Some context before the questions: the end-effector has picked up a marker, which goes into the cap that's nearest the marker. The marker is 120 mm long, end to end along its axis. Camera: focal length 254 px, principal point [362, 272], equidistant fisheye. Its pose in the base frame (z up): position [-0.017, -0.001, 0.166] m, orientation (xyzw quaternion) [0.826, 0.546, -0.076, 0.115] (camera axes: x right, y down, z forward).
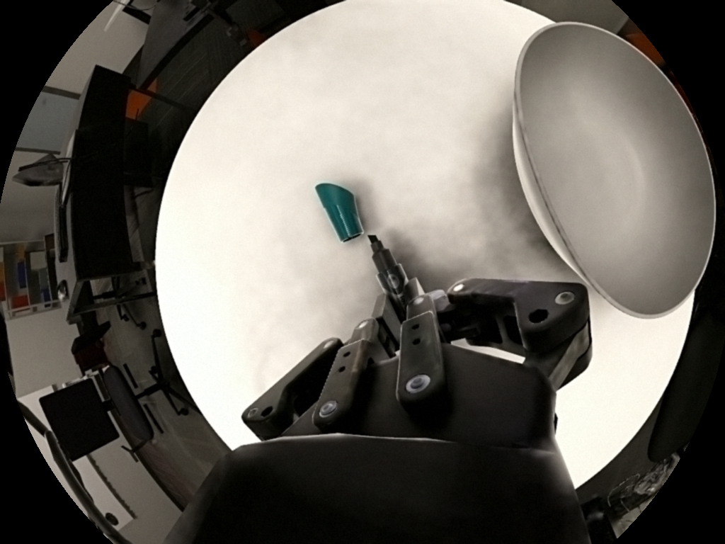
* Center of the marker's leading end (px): [369, 234]
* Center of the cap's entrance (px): [352, 237]
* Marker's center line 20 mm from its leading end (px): [384, 263]
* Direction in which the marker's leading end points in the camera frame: [-0.42, -0.90, 0.08]
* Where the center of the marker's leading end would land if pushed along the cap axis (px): [367, 229]
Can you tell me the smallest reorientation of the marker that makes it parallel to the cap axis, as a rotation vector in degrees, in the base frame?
[0, 5, -3]
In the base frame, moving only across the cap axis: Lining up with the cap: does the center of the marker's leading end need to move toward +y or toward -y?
-y
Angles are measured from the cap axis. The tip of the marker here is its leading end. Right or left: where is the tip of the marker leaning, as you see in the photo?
left
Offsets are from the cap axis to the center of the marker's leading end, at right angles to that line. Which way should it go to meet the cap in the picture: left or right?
Left
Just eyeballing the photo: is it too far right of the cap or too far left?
It's too far right.
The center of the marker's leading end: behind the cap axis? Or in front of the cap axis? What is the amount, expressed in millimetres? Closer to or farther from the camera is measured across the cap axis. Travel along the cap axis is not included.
Can't tell exactly from this view: probably between 21 mm in front and 1 mm behind. A closer look or another angle would help.
